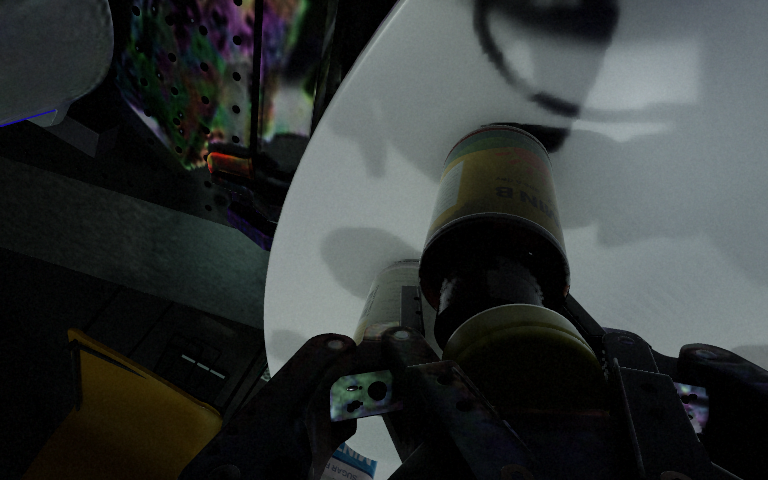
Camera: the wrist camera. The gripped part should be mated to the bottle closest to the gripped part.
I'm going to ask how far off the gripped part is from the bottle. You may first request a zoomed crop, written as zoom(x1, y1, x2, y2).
zoom(330, 180, 630, 480)
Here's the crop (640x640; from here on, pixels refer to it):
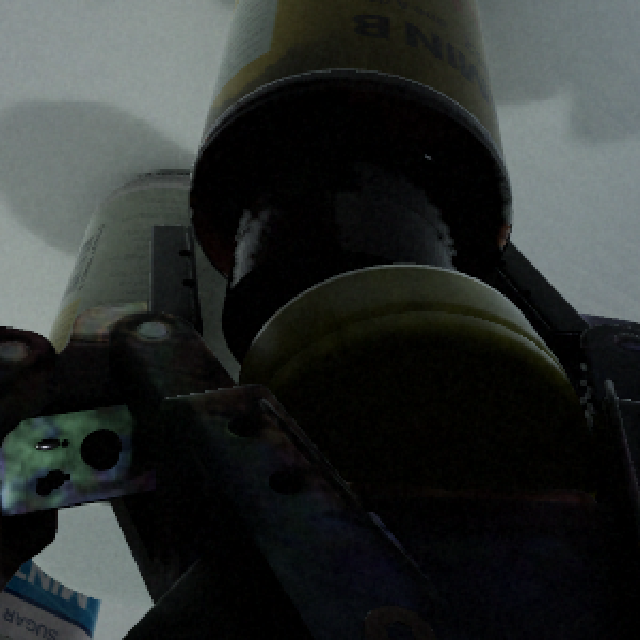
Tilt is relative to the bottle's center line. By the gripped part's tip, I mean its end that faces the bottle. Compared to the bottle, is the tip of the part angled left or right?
Left.
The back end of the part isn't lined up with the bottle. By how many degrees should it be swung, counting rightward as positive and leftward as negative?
-12°
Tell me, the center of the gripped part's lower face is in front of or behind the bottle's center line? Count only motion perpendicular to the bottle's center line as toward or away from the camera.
behind
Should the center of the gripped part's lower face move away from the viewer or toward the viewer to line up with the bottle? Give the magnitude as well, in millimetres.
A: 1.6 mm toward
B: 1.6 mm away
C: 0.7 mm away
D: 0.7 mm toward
A
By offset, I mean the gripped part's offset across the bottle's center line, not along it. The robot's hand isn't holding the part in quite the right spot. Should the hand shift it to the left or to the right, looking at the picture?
It should shift it to the left.
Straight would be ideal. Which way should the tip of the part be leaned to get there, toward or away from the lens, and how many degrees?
Toward the lens, 12°
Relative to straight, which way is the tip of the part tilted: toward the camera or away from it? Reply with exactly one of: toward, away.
away
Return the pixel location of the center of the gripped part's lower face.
(389, 394)
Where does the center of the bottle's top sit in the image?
(338, 335)
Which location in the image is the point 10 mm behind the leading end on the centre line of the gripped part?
(408, 449)
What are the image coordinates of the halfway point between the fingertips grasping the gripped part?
(320, 276)
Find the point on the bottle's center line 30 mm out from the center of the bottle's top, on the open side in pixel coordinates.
(329, 537)
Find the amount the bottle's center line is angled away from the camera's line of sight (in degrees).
48 deg
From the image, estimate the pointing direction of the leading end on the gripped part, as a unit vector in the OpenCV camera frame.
[0.04, -0.39, 0.92]
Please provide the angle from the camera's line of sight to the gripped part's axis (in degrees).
41 deg
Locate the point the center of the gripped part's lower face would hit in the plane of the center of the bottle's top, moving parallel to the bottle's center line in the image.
(388, 346)
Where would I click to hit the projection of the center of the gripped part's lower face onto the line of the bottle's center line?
(336, 382)
